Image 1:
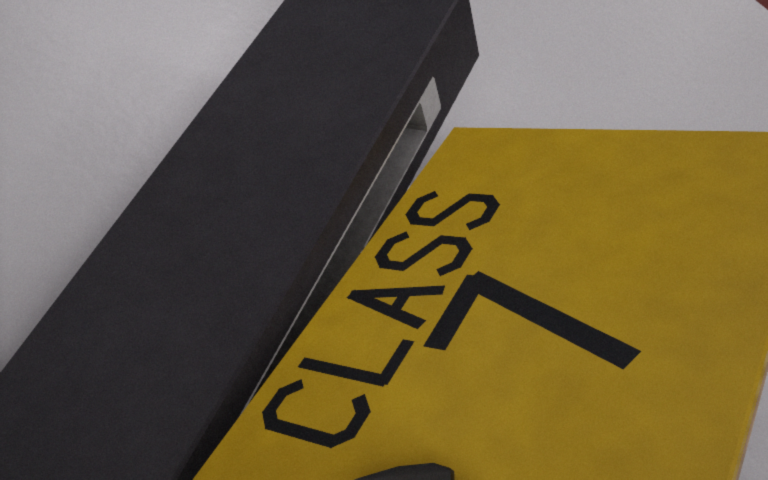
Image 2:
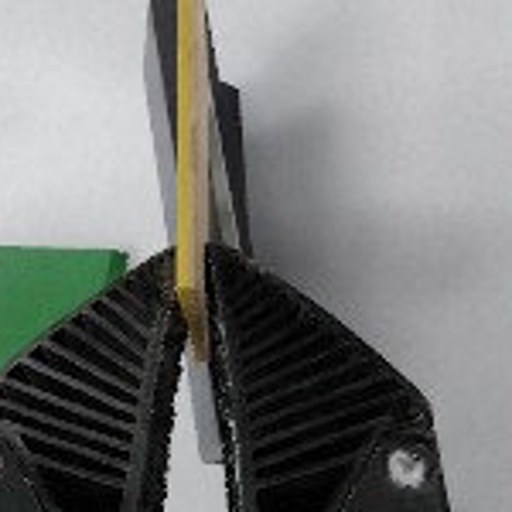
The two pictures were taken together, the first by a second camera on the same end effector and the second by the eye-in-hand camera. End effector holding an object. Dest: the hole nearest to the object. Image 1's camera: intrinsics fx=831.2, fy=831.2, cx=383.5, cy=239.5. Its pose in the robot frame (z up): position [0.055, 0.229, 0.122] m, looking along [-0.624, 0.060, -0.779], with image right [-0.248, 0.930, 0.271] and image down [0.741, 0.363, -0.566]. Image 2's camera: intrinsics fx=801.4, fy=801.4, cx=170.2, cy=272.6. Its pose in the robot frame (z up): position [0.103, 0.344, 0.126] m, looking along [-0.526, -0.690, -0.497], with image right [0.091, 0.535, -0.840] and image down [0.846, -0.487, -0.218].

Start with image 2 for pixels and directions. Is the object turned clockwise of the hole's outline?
Yes.
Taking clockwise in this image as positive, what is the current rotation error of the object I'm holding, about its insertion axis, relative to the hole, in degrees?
+9°
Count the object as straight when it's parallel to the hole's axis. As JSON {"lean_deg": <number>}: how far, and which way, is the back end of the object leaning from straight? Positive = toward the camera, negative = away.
{"lean_deg": 5}
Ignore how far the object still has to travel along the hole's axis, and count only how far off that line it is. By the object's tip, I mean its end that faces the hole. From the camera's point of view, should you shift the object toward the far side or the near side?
The far side
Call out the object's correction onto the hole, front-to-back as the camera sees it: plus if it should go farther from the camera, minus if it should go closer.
+1.9 mm
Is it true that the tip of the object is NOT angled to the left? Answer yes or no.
yes
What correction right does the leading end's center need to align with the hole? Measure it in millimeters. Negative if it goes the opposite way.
3.9
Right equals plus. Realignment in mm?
3.9 mm
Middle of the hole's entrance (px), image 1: (315,310)
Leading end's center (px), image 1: (334,299)
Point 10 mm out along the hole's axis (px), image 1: (383,327)
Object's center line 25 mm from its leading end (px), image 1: (516,329)
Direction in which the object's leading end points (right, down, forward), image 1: [-0.82, -0.09, 0.56]
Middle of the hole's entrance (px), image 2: (218,210)
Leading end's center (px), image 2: (202,203)
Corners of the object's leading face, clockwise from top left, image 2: (195,64), (208,64), (209,363), (195,363)
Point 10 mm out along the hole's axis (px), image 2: (224,189)
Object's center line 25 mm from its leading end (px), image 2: (195,150)
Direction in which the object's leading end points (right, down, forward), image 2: [0.08, 0.33, 0.94]
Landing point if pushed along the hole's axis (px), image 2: (199,212)
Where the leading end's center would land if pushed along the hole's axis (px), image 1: (305,292)
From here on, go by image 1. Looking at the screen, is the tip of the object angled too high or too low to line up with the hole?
Too low
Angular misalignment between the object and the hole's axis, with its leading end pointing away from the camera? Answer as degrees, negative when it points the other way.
9
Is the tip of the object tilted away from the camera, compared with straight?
Yes
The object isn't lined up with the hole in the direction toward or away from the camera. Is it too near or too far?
Too near
